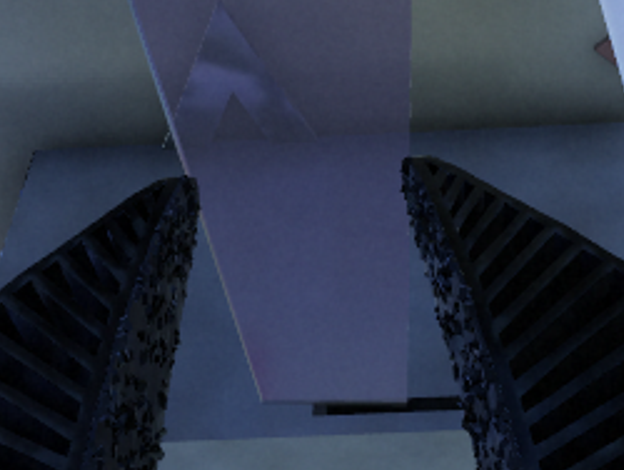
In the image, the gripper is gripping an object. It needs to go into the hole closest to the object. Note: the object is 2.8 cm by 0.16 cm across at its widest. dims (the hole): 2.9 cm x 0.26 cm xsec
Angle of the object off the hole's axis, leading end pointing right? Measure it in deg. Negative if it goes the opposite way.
-1
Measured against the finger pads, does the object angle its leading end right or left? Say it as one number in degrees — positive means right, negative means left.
0
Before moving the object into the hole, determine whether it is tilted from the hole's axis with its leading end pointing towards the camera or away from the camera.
away
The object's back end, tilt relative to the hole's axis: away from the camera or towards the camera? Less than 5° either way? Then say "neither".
towards
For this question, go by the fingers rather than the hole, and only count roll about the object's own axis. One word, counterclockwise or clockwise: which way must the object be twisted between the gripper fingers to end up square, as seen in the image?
counterclockwise
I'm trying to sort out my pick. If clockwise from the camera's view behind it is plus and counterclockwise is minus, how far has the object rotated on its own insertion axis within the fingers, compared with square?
6°
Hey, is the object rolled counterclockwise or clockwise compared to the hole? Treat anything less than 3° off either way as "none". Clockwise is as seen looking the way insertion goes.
none
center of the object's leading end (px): [334, 401]
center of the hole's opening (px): [399, 405]
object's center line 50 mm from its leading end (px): [318, 301]
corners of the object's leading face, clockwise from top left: [262, 396], [407, 397], [407, 406], [262, 404]
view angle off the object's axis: 17°
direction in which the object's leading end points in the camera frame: [0.01, 0.63, 0.78]
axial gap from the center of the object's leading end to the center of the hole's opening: 3.1 mm
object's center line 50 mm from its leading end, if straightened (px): [309, 237]
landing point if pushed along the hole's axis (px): [336, 409]
